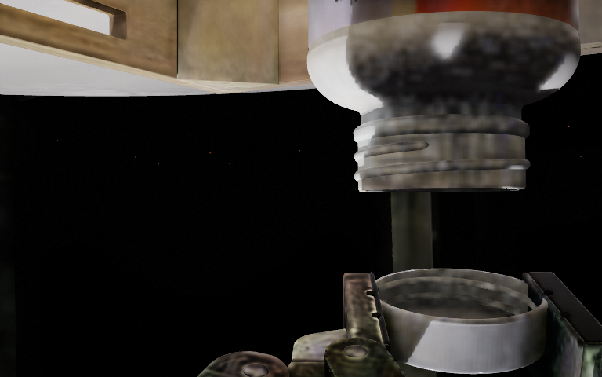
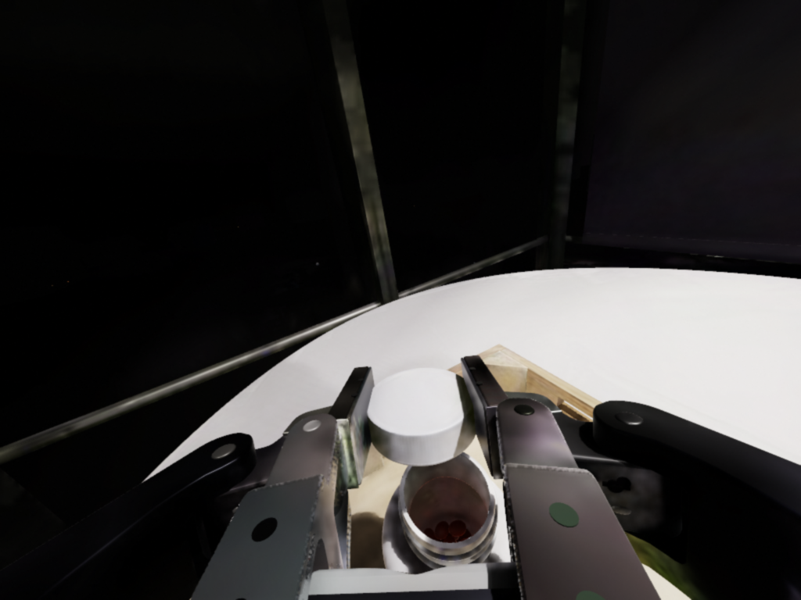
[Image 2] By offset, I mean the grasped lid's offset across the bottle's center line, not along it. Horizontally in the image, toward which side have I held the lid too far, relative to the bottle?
The left.

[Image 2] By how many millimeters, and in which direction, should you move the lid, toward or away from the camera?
11.6 mm toward the camera

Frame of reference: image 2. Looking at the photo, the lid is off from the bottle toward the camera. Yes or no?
No

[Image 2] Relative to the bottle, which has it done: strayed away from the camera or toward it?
away

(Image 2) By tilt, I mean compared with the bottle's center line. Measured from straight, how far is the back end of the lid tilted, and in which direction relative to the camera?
10°, away from the camera

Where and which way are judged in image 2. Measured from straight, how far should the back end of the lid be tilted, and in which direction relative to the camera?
10°, toward the camera
